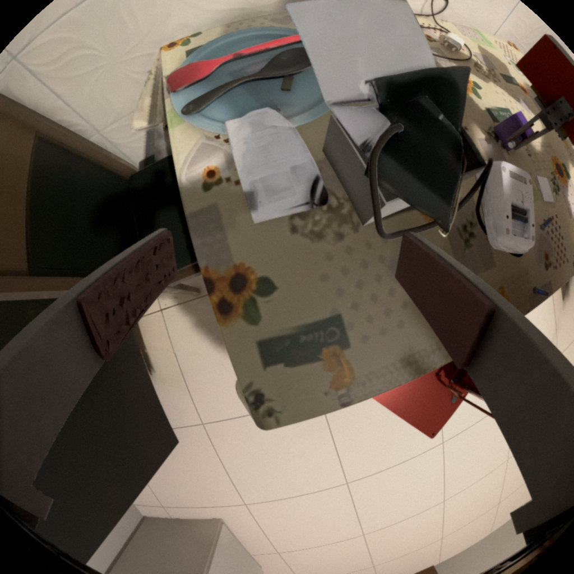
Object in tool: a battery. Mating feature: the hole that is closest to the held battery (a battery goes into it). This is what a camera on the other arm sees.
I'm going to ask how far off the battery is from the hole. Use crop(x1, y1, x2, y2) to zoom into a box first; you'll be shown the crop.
crop(474, 100, 574, 200)
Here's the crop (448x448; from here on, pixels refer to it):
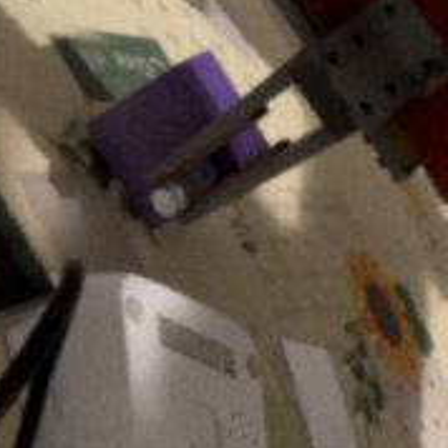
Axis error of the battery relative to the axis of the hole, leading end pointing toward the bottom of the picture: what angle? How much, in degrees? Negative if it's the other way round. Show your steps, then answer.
Leading end at (205, 171)
30 mm back along its center line: (178, 192)
If it were straight, that would be at (178, 189)
The difference has a component of 1.9 px toward the bottom of the picture
At about 2.1 px/mm, that's 1.9 / 2.1 = 0.9 mm
Its rear end leans asin(0.9 / 30) = 2° that way, so its leading end points toward the top of the picture
Answer: -2
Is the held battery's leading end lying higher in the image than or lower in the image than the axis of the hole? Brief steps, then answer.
Leading end at (205, 171), hole at (212, 161)
Gap along the axis ≈ 2.4 mm
Pushed straight in, it lands at (207, 169)
Its miss has a component of 8.8 px toward the bottom of the picture
Scale that way ≈ 2.03 px/mm
Offset = 8.8 / 2.03 = 4.3 mm
Answer: Lower
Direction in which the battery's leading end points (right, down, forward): [0.82, -0.57, -0.02]
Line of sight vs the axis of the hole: 27°
